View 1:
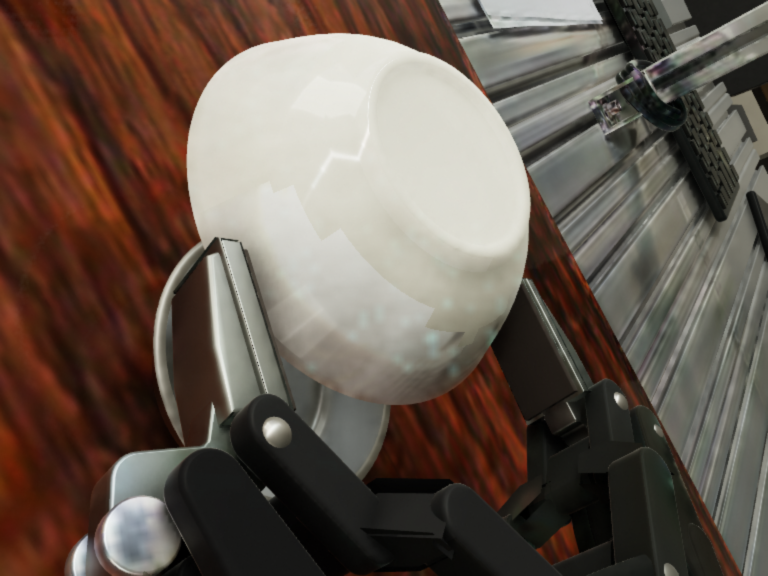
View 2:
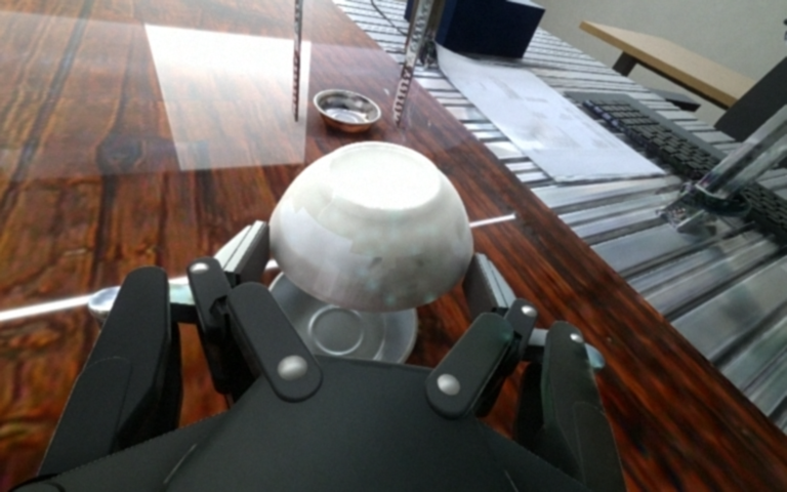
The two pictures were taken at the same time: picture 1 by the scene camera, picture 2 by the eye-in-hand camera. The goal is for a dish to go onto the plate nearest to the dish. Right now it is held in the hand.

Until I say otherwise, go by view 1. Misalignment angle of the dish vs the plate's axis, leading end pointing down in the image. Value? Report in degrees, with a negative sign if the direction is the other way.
3
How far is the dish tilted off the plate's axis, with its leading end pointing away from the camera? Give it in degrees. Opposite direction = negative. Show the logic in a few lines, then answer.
Leading end at (367, 212)
30 mm back along its center line: (448, 156)
If it were straight, that would be at (457, 161)
The difference has a component of 4.9 px toward the camera
At about 2.19 px/mm, that's 4.9 / 2.19 = 2.2 mm
Its tail end leans asin(2.2 / 30) = 4° that way, so its leading end points away from the camera
So: 4
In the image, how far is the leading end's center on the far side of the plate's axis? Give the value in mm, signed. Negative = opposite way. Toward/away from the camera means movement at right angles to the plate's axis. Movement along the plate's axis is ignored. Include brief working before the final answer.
View 1: leading end at (367, 212), plate at (290, 360)
View 2: leading end at (375, 227), plate at (343, 309)
Let g be the gap along the axis, d the offset away from view 1's camera, and s the offset downward in view 1
s ≈ -25.5 mm
In view 1 it looks 31.9 mm out along the axis: 0.66 g + 0.74 d + 0.08 s = 31.9
In view 2 it looks 4.8 mm across the axis (right is positive): 0.87 d + 0.49 s = 4.8
Solving: g = 29.1 mm, d = 19.9 mm
So: 19.9
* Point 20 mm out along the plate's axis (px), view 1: (341, 339)
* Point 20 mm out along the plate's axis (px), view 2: (350, 286)
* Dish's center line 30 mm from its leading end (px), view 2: (383, 176)
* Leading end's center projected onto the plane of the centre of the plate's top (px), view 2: (364, 263)
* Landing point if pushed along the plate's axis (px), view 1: (296, 252)
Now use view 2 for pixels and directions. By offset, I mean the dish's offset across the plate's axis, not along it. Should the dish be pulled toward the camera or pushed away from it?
pulled
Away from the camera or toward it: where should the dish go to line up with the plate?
Toward it
